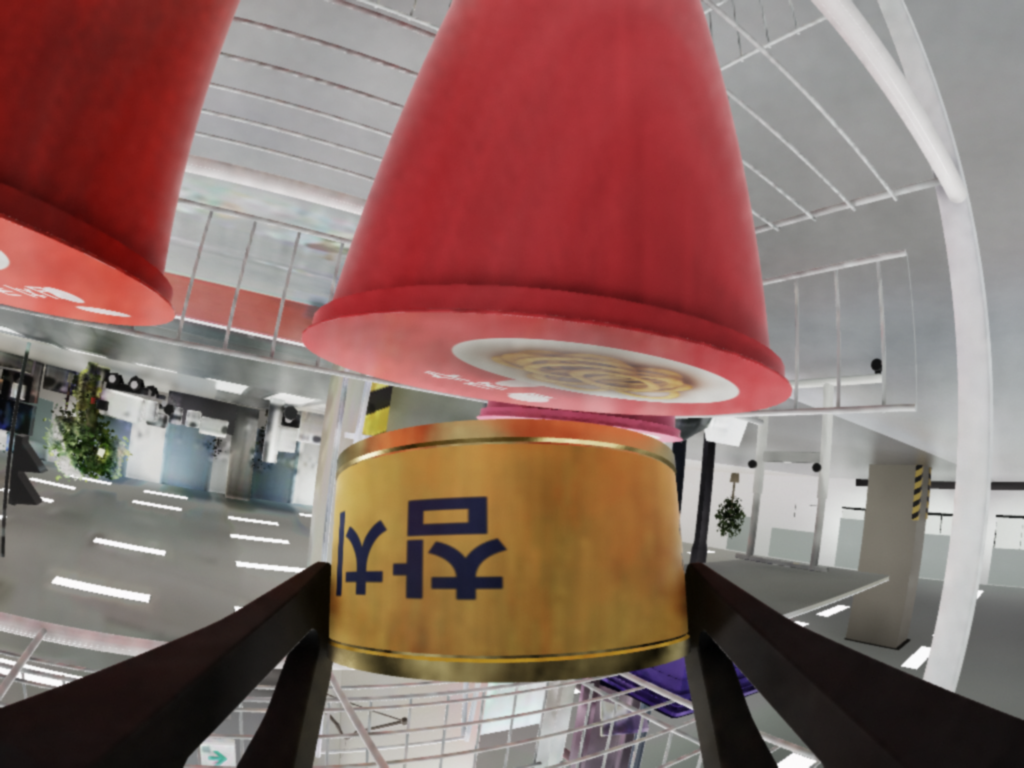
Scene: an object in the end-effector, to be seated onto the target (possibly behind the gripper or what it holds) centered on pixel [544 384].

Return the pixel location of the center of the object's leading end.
(506, 476)
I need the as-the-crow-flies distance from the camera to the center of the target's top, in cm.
12.2 cm
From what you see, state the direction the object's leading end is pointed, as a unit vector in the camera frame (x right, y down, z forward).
[-0.02, -0.91, 0.41]
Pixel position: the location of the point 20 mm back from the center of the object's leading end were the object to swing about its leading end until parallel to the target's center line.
(495, 564)
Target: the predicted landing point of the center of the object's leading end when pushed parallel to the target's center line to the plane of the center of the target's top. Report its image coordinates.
(518, 380)
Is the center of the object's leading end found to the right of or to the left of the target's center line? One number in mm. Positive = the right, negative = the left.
-6.1
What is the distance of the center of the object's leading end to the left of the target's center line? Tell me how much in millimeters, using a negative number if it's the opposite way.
6.1
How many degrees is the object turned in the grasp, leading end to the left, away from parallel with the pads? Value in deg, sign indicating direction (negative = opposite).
1
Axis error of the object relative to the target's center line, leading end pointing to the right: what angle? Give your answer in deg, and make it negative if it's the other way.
-8
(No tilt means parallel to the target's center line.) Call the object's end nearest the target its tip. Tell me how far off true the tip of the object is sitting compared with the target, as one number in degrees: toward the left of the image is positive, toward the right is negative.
8°
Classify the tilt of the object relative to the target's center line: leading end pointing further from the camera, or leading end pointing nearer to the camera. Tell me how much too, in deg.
further, 16°
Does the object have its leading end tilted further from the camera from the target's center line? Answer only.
yes
